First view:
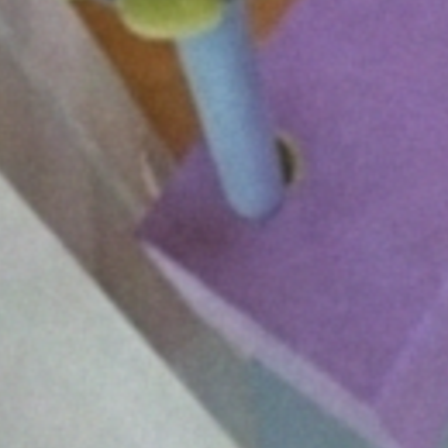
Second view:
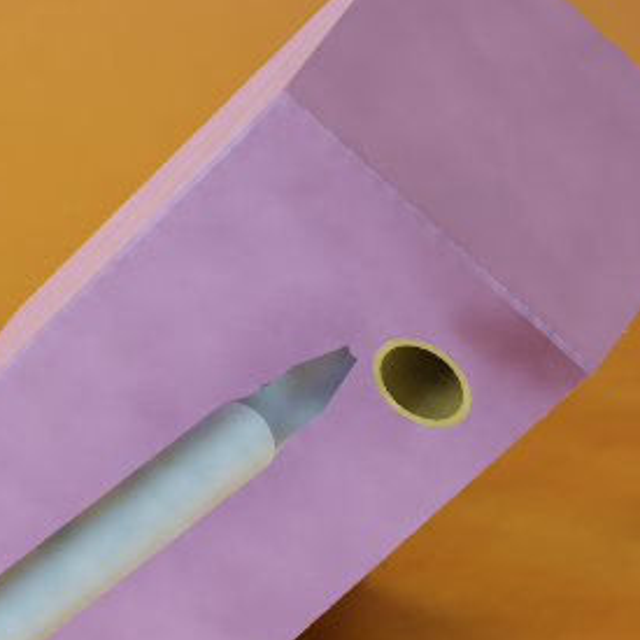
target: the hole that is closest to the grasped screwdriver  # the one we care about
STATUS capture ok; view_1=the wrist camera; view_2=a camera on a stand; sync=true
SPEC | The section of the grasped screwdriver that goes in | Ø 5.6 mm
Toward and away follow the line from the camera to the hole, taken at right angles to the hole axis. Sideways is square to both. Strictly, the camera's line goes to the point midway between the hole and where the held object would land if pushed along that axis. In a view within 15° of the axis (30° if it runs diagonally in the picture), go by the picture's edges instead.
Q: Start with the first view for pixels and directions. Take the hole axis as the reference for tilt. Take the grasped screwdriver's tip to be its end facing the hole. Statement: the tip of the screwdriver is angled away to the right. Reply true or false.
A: false
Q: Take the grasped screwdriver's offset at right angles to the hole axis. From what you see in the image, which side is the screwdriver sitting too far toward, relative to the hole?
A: The right
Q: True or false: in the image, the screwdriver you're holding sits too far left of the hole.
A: False
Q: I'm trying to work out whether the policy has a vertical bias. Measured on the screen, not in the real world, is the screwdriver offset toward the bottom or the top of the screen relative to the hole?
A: Bottom
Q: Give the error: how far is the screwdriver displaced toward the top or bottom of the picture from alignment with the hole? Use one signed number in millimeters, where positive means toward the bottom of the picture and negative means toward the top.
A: +8.2 mm
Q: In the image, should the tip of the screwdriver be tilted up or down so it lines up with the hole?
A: down
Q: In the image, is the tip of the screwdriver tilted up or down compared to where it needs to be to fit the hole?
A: up
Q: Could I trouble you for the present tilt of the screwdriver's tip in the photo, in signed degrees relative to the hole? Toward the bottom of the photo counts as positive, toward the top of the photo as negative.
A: -6°
